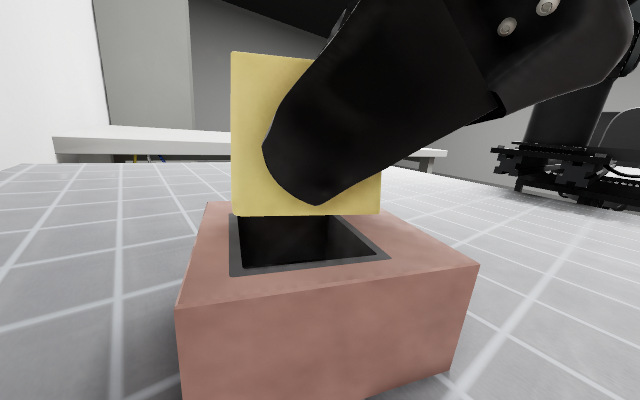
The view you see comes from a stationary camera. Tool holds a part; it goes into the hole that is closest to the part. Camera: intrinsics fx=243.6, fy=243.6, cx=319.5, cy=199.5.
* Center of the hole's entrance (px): (298,232)
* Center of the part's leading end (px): (300,207)
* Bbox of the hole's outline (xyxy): [237, 212, 377, 269]
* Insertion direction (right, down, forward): [-0.08, 0.96, 0.27]
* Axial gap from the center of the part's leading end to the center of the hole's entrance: 8.9 mm
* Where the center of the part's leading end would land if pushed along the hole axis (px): (298,234)
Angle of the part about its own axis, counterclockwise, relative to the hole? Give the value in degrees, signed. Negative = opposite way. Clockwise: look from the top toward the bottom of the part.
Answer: -8
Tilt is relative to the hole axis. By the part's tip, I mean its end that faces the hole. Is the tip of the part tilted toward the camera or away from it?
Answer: toward
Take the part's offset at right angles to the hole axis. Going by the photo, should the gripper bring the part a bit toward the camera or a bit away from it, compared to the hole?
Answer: A bit away from the camera, 1.6 mm.
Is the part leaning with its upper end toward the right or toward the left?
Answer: Its upper end is leaning toward the left.
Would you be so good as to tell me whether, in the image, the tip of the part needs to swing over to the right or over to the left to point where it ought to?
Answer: It needs to swing 3° over to the left.
